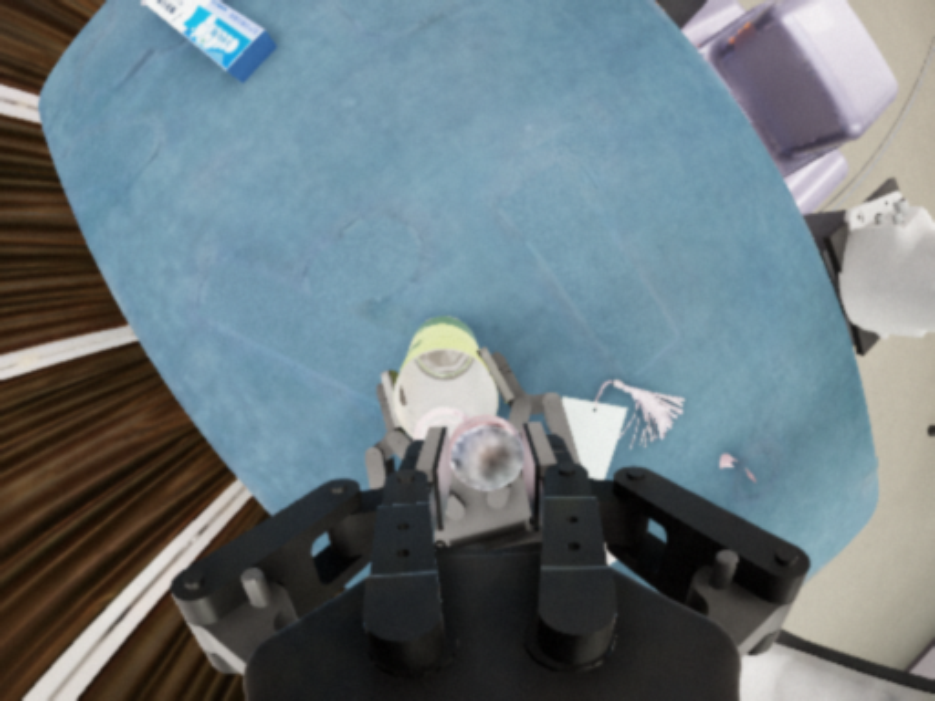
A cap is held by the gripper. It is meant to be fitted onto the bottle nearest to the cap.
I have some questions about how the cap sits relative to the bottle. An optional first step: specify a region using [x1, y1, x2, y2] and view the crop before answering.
[380, 330, 580, 530]
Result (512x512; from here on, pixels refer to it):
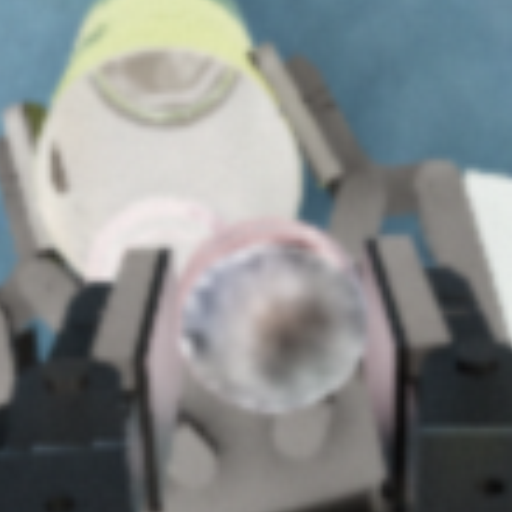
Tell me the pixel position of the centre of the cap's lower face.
(269, 305)
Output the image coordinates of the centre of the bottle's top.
(169, 294)
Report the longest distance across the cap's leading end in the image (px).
189
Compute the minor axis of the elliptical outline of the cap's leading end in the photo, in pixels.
171
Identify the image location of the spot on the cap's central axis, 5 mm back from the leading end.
(269, 320)
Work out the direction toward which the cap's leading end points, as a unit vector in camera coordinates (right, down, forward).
[0.03, -0.20, 0.98]
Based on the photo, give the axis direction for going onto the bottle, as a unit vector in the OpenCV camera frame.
[0.01, -0.18, 0.98]
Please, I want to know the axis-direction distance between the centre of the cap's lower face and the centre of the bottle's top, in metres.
0.030
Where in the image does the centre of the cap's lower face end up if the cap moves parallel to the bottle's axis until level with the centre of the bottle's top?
(263, 236)
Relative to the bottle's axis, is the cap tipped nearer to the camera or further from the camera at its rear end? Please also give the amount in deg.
0.9° further
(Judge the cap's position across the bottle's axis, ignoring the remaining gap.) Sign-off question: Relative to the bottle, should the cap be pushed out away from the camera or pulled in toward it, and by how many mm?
Out away from the camera, 12 mm
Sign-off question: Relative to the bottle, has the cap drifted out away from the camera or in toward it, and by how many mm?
In toward the camera, 12 mm
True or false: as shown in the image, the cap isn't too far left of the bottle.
True
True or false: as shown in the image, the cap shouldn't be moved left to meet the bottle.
False
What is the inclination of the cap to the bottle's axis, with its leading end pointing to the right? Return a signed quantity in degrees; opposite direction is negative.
1.2
